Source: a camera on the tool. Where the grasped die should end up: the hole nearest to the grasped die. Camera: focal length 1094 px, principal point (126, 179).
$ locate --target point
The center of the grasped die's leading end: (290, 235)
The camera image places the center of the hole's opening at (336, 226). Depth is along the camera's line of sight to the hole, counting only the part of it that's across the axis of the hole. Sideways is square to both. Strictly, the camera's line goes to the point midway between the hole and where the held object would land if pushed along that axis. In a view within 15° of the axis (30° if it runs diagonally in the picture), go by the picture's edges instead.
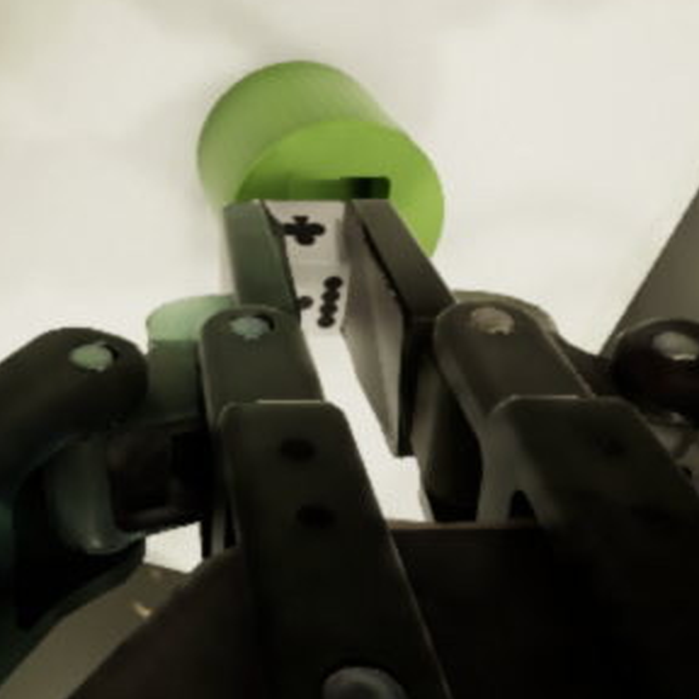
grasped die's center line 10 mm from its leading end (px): (299, 277)
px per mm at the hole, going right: 6.0
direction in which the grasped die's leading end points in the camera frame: [-0.02, -0.62, 0.79]
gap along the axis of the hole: 3 mm
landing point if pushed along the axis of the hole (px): (286, 227)
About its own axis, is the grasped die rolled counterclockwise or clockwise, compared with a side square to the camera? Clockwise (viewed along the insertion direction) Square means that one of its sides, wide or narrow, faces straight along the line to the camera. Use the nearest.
clockwise
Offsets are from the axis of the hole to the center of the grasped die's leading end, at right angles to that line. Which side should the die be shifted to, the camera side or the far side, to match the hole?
The far side, 4 mm.
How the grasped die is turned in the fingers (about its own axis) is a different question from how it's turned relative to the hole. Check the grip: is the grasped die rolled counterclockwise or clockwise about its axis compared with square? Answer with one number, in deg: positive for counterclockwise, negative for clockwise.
-1
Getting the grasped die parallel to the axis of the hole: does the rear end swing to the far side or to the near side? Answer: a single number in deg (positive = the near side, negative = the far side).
+11
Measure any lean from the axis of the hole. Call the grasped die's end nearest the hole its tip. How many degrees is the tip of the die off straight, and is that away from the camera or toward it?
11°, toward the camera
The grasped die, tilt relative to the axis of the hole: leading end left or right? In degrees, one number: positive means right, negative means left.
+11
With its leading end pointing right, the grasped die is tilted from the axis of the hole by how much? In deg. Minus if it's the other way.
+11
